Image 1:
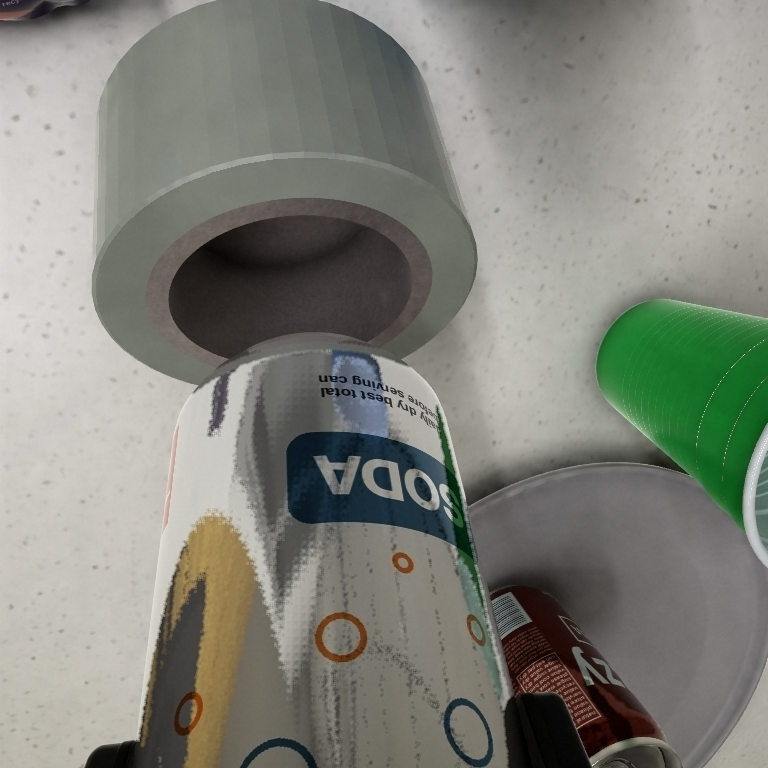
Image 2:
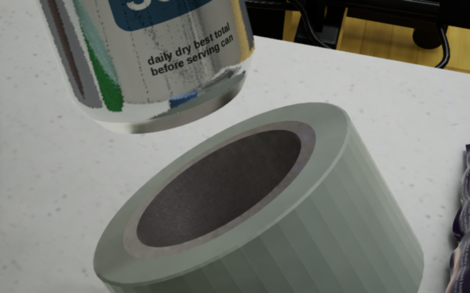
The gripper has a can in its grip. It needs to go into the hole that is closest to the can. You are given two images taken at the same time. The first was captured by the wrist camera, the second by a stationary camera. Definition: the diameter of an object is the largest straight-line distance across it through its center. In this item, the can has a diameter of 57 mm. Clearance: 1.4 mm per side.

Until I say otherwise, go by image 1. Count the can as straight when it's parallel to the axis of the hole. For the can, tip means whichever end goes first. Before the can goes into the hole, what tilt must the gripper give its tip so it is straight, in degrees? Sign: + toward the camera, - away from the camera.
+16.2°
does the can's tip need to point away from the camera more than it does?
no
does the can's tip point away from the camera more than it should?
yes
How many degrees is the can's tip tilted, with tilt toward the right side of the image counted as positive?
3.3°
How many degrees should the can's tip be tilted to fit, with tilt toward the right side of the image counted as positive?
-3.3°
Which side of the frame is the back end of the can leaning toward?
Left
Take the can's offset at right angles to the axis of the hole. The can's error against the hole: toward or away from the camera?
Toward
